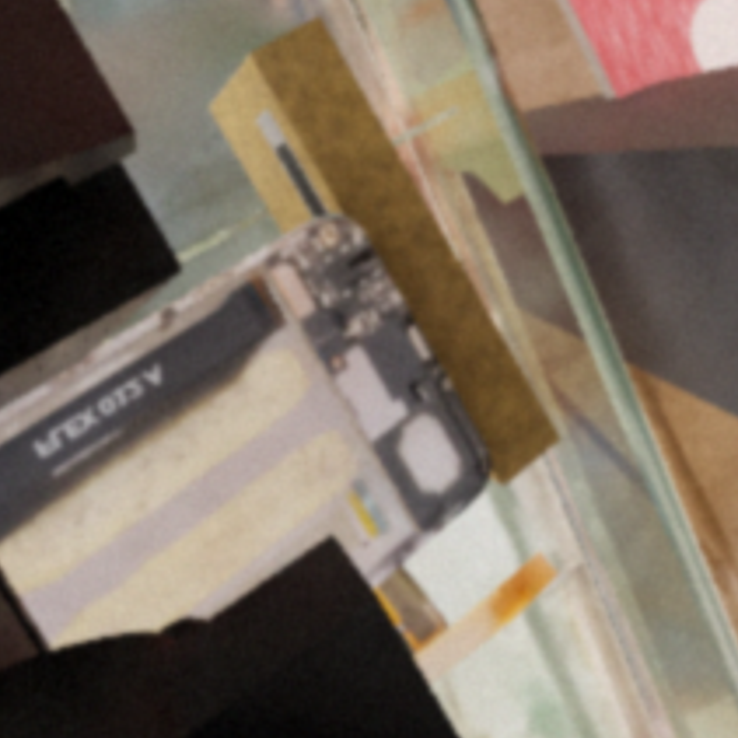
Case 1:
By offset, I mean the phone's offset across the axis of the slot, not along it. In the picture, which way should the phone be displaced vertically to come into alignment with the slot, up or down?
Up
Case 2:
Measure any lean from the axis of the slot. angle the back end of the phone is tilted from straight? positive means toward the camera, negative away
+5°
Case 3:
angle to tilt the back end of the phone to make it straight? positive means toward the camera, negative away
-5°
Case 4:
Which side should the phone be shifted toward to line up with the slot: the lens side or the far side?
the far side
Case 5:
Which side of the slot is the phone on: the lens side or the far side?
the lens side
